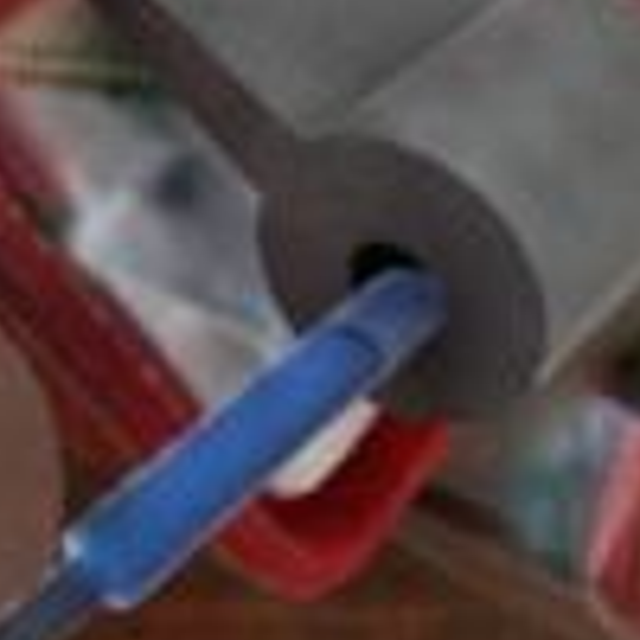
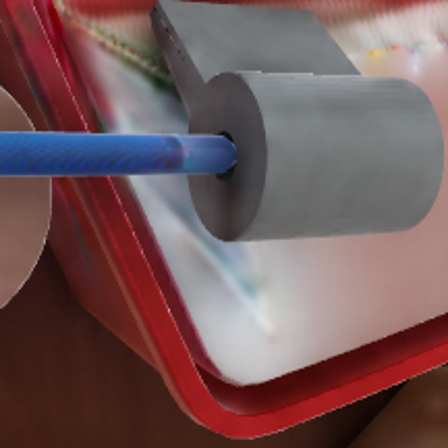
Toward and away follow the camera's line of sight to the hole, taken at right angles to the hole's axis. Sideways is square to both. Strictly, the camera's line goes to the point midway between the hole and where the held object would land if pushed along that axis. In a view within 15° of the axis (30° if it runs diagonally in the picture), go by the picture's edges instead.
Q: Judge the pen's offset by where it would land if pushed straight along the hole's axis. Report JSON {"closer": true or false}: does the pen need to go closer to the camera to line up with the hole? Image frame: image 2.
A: {"closer": false}
